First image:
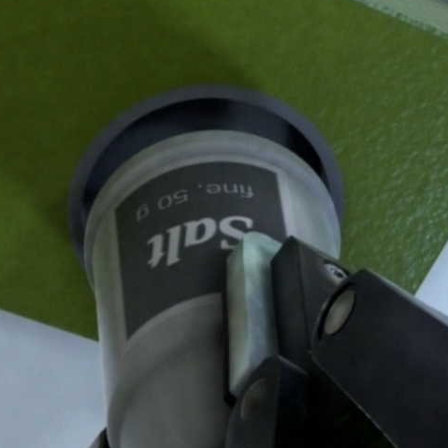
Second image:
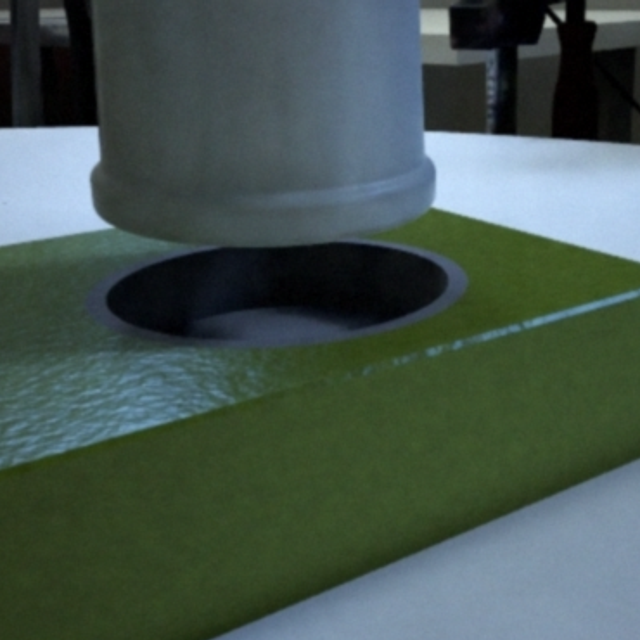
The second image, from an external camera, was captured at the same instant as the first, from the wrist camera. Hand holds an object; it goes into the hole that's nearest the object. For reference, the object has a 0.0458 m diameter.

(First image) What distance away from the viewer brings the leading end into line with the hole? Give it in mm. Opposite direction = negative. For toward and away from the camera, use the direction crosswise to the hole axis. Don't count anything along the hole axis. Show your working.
The first image: leading end at (211, 238), hole at (207, 211)
The second image: leading end at (268, 202), hole at (280, 282)
Let g be the gap along the axis, d the offset away from the first image's camera, and s the offset to the right in the first image
s ≈ 0.0 mm
In the first image it looks 4.9 mm out along the axis: 0.5 g + 0.87 d = 4.9
In the second image it looks 11.1 mm out along the axis: 0.96 g - 0.13 d + 0.25 s = 11.1
Solving: g = 11.4 mm, d = -0.9 mm
Answer: +0.9
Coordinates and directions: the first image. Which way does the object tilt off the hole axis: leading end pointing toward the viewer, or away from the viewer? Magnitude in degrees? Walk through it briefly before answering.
If it were straight, the object would be seen about 31° from end-on
It's seen about 33° from end-on
Its back end leans 33 - 31 = 2° away from the viewer, so its leading end points toward the viewer
Answer: Toward, 2°
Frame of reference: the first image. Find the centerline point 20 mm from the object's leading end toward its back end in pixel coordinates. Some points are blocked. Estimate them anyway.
(220, 303)
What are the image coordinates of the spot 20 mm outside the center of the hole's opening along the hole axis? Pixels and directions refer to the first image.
(216, 267)
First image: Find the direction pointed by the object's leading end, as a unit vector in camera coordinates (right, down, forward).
[-0.09, -0.48, 0.87]
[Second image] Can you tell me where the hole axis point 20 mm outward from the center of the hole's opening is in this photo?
(270, 139)
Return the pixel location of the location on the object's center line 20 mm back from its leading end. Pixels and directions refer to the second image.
(261, 50)
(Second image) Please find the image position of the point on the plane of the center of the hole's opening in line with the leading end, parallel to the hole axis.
(274, 282)
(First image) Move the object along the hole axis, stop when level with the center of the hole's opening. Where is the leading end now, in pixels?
(206, 207)
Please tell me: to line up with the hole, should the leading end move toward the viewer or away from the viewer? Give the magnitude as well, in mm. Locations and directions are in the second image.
Toward, 0.4 mm
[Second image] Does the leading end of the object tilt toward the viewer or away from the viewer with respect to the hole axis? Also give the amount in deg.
Away, 2°
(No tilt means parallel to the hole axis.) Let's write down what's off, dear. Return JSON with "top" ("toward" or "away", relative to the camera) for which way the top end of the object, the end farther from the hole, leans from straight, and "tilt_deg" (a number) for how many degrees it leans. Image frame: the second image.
{"top": "toward", "tilt_deg": 2}
